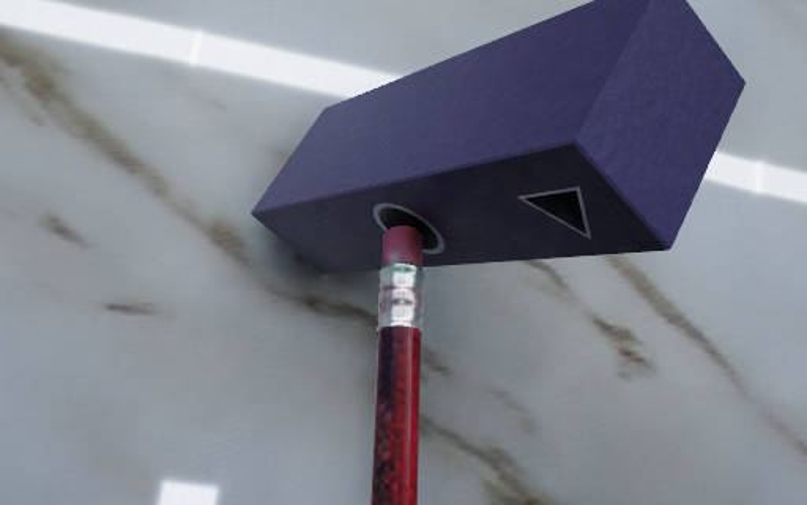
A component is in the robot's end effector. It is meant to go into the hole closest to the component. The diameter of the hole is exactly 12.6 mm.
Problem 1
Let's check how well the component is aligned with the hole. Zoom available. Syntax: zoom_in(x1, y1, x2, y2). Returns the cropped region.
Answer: zoom_in(270, 170, 550, 450)
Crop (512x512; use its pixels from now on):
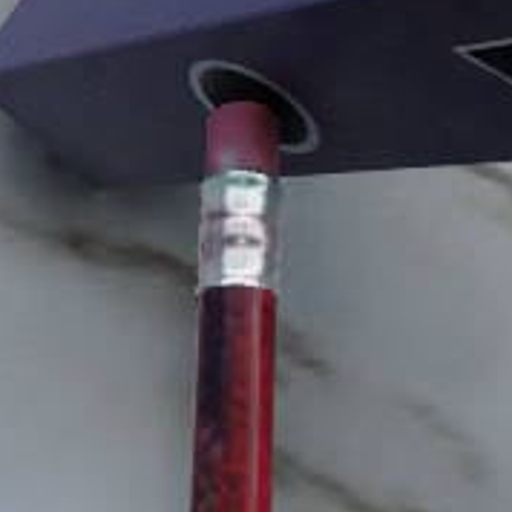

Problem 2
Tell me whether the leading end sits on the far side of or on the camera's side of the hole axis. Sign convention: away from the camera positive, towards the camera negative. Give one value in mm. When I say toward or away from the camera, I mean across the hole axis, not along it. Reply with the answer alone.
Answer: -2.1

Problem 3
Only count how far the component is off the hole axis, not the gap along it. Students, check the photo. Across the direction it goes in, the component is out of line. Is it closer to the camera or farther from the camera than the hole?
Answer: Closer

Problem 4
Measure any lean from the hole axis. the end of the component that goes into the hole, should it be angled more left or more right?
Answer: right

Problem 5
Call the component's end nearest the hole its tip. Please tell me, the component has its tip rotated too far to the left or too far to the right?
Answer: Too far to the left.

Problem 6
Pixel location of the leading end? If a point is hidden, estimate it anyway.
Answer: (244, 114)

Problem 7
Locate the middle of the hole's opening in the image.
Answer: (253, 107)

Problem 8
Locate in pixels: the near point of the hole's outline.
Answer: (267, 85)

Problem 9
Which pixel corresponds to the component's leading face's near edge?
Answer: (252, 98)

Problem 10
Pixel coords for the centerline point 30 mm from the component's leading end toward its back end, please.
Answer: (234, 408)

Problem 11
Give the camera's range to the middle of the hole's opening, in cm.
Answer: 15.7 cm

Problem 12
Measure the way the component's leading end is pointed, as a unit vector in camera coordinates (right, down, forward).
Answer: [0.03, -0.91, 0.42]

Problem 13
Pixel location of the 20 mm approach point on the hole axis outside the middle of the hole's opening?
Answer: (155, 269)

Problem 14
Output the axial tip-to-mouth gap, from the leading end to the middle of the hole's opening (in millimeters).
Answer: 2.1 mm

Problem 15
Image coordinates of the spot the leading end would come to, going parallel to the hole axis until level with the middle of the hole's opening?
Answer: (254, 97)
